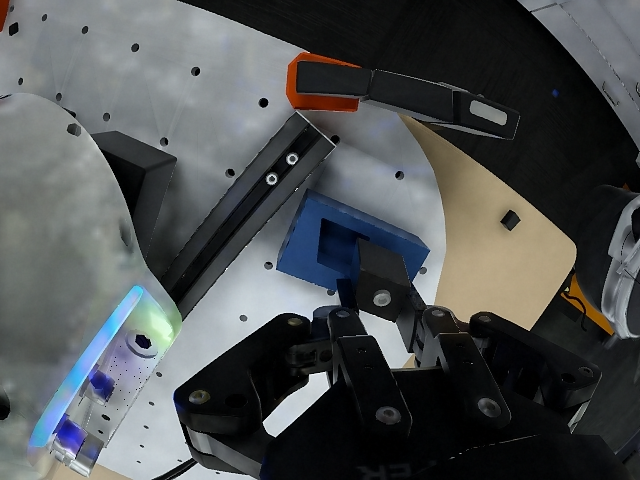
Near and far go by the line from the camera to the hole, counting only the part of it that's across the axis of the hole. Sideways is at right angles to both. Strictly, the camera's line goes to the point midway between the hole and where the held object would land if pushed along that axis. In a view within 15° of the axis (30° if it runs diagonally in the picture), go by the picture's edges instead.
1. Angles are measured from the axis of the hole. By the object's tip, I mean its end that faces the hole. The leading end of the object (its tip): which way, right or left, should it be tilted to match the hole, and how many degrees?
Left, 10°

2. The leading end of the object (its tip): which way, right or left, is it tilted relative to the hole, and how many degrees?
Right, 10°

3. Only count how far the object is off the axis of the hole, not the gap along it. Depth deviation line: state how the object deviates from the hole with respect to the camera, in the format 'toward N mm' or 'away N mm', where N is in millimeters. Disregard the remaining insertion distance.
away 12.5 mm

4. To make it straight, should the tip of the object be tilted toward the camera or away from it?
The tip should be tilted 10° away from the camera.

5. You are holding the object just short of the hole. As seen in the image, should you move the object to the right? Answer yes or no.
No

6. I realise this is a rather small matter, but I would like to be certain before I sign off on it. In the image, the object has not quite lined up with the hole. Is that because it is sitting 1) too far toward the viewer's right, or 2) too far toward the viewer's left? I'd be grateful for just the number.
1
